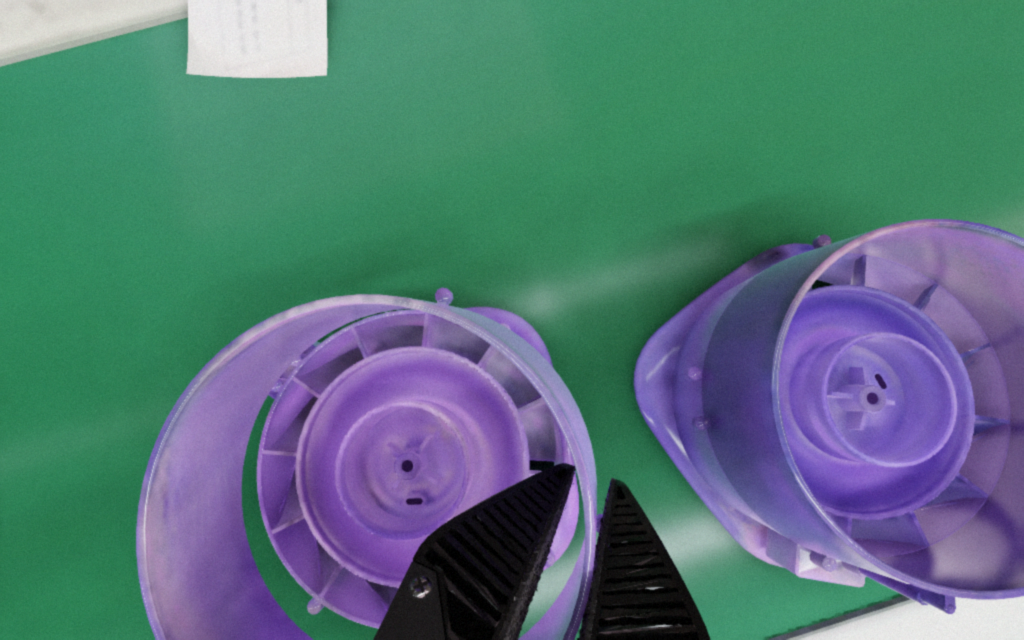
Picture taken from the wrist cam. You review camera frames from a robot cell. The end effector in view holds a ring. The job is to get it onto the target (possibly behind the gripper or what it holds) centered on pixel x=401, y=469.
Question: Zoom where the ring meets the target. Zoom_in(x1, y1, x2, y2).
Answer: zoom_in(140, 110, 670, 640)
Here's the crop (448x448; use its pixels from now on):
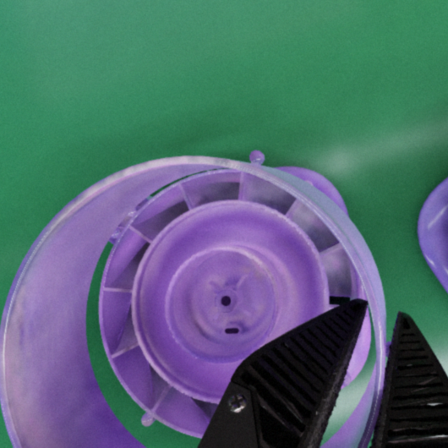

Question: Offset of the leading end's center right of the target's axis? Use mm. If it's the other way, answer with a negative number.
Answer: 6.1

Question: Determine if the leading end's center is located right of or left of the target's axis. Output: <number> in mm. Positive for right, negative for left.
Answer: 6.1

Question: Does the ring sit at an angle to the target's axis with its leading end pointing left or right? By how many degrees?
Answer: 4° right

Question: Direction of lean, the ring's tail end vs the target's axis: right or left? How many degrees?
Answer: 4° left

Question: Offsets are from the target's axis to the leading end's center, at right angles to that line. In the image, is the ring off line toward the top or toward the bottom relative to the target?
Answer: Toward the bottom

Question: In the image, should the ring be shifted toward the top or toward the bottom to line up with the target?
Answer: Toward the top

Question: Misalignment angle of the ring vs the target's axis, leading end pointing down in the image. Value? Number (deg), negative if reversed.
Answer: -3

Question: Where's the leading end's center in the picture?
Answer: (229, 316)

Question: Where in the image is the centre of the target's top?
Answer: (221, 303)

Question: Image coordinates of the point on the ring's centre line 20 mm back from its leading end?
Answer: (214, 328)

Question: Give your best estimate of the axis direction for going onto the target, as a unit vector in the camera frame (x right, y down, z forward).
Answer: [0.01, 0.15, 0.99]

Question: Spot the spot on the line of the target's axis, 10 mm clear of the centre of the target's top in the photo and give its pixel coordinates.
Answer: (215, 307)

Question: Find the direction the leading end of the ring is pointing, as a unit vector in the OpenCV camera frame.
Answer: [0.07, 0.10, 0.99]

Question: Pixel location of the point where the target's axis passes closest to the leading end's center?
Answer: (214, 307)

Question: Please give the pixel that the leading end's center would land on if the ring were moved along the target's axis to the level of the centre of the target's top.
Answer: (235, 311)
